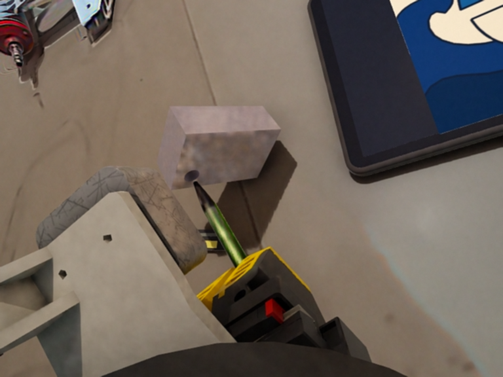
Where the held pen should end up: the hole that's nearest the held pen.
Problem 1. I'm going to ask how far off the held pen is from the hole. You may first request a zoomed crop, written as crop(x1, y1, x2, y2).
crop(140, 130, 240, 230)
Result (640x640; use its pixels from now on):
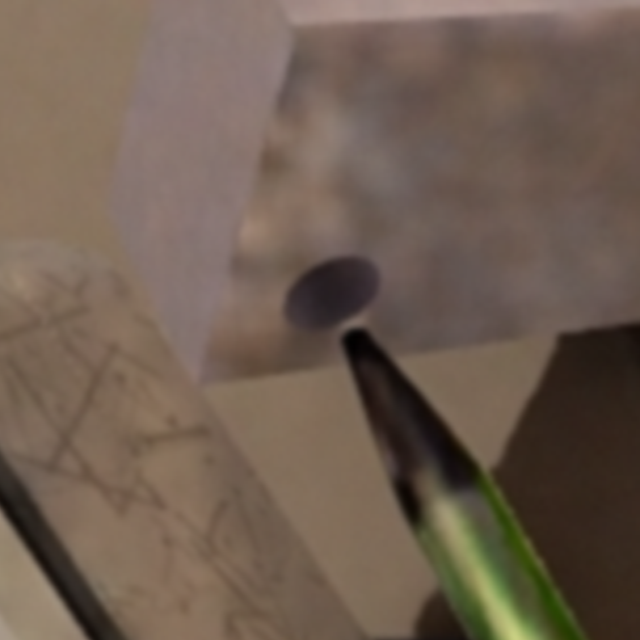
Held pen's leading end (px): (348, 327)
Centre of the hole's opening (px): (332, 293)
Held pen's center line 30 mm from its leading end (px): (488, 568)
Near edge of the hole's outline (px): (316, 265)
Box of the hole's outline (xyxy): [282, 256, 381, 329]
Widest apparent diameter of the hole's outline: 104 px
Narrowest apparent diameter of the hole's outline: 62 px
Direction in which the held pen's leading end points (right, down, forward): [-0.51, -0.80, 0.31]
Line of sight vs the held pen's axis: 66.1°
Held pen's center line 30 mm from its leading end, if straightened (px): (469, 549)
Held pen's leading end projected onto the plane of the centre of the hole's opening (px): (331, 295)

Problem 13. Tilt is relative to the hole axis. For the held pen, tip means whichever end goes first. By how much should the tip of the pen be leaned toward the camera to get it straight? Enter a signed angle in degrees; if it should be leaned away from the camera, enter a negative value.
-12.1°

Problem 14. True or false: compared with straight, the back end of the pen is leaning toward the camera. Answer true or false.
false
